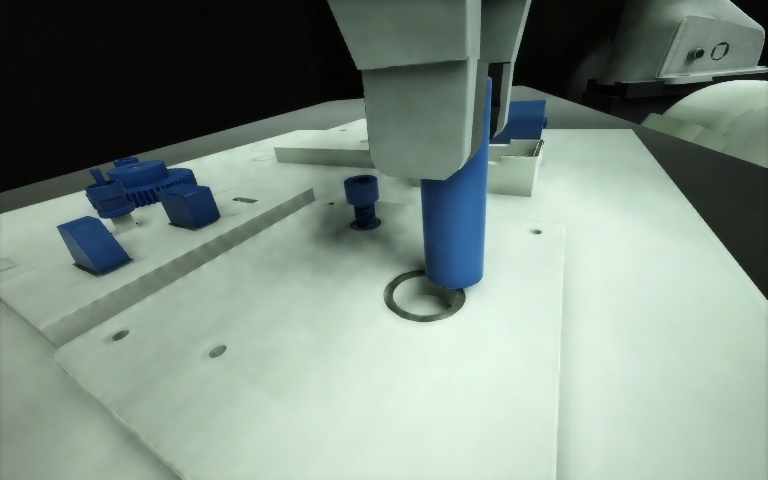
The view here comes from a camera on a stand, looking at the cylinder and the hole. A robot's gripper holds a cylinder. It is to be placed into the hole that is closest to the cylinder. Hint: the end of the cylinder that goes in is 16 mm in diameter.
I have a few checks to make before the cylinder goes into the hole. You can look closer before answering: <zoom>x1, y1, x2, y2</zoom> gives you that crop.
<zoom>360, 130, 620, 390</zoom>
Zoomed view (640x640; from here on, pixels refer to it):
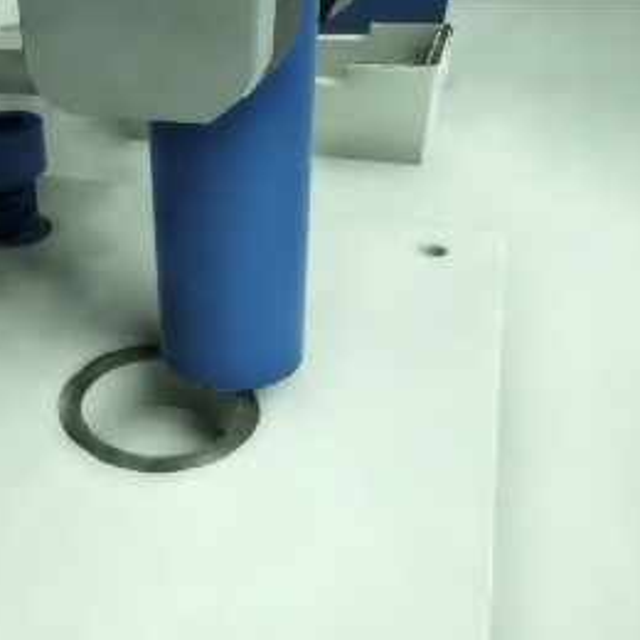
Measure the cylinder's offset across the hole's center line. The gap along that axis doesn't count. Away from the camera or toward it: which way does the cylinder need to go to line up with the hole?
toward
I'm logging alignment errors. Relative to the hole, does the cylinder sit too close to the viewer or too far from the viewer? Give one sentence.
It sits too far from the viewer.
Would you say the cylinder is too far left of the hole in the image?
No
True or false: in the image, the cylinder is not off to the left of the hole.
True
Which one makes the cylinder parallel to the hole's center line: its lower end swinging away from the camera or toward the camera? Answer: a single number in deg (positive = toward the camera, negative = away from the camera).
-2.4
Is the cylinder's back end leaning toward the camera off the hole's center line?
no
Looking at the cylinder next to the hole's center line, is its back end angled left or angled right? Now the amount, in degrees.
left, 1.5°
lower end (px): (230, 352)
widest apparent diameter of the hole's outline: 156 px
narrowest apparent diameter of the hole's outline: 102 px
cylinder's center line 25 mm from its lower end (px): (230, 145)
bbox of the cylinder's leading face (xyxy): [161, 317, 303, 394]
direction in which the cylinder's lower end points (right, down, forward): [0.11, 0.89, 0.45]
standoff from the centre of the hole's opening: 1.2 mm
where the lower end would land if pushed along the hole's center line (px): (230, 361)
